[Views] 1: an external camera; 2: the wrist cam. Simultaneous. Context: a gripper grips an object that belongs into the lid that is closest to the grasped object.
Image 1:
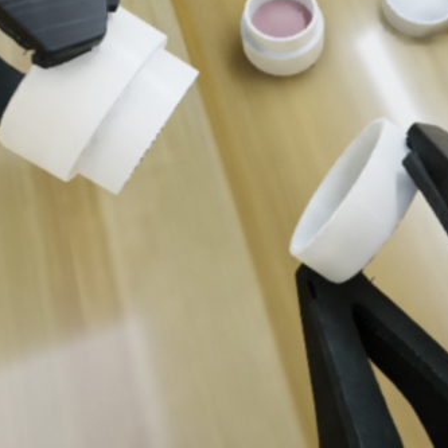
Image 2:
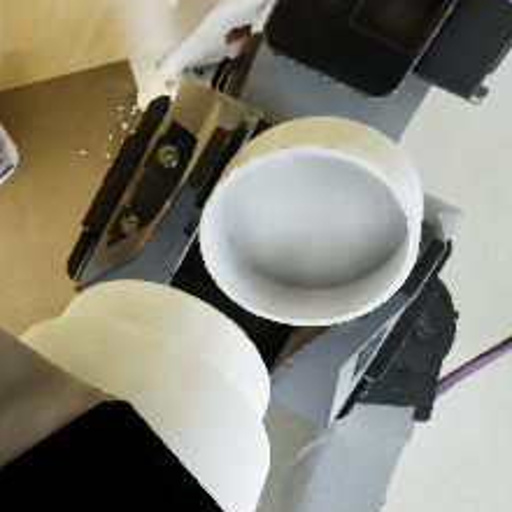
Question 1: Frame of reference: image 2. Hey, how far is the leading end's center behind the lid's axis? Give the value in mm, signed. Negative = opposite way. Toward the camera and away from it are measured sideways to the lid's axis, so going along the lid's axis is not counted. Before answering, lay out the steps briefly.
Image 2: leading end at [158, 367], lid at [300, 245]
Image 1: leading end at [159, 132], lid at [336, 183]
Let g be the gap along the axis, d the offset away from image 2's camera, and s the offset to the right in image 2
s ≈ -12.0 mm
In image 2 it looks 19.2 mm out along the axis: 0.54 g + 0.84 d + 0.09 s = 19.2
In image 1 it looks 35.2 mm out along the axis: 0.98 g - 0.18 d - 0.05 s = 35.2
Solving: g = 35.5 mm, d = 1.3 mm
Answer: 1.3
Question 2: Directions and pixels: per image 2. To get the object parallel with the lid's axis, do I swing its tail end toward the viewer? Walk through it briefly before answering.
If it were straight, the object would be seen about 48° from end-on
It's seen about 52° from end-on
Its tail end leans 52 - 48 = 4° away from the viewer, so its leading end points toward the viewer
Answer: Yes
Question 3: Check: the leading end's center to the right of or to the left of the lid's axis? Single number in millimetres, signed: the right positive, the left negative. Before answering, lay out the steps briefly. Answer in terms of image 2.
Leading end at [158, 367], lid at [300, 245]
Gap along the axis ≈ 35.4 mm
Pushed straight in, it lands at [227, 228]
Its miss has a component of 74.1 px to the left
Scale that way ≈ 6.17 px/mm
Offset = 74.1 / 6.17 = 12.0 mm
Answer: -12.0
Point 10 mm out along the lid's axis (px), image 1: [297, 155]
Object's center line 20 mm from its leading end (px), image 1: [70, 78]
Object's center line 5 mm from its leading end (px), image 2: [144, 394]
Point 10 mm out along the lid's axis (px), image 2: [288, 281]
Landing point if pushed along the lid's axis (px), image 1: [302, 230]
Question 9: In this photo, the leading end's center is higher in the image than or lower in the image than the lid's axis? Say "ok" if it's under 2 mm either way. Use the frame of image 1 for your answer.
Lower
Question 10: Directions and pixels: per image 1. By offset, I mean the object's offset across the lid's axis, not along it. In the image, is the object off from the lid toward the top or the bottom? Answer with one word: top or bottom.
bottom
